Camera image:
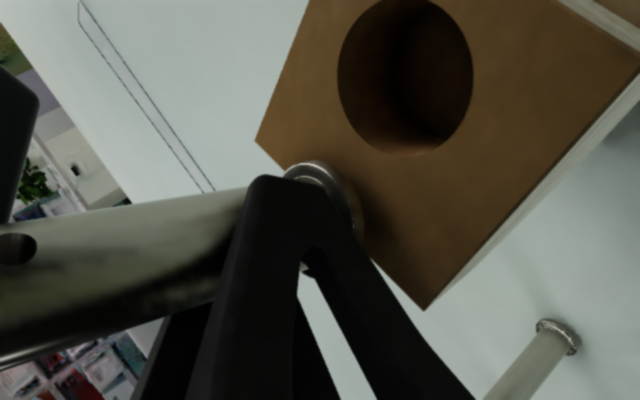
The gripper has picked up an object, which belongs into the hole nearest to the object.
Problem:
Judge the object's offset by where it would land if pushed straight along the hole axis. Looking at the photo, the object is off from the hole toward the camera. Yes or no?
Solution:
No
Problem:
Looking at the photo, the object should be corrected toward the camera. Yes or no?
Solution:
Yes
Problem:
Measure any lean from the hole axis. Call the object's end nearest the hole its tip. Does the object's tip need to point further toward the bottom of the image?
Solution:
No
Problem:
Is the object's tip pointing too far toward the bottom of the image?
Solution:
Yes
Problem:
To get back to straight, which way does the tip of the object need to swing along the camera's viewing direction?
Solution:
Away from the camera
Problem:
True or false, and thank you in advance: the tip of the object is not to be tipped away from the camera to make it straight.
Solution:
False
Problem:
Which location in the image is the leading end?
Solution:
(320, 218)
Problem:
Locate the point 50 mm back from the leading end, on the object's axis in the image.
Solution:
(77, 277)
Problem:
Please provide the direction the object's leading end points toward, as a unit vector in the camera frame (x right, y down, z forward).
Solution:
[0.71, -0.15, 0.69]
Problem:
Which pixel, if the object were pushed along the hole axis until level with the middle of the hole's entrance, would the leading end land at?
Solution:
(334, 212)
